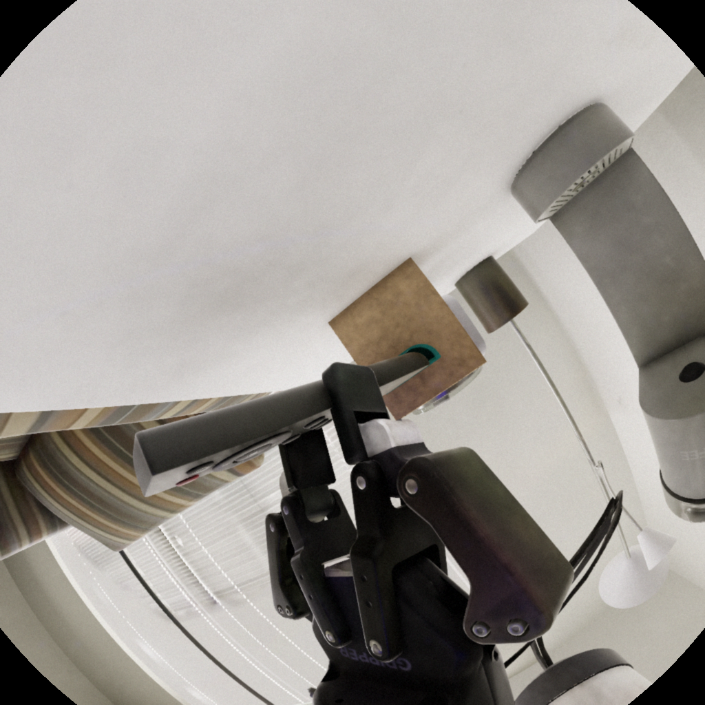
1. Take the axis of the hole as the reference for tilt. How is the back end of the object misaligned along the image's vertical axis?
Tilted down
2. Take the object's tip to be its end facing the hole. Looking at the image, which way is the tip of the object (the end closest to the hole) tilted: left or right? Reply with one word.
right
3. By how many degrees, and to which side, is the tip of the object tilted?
18° to the right
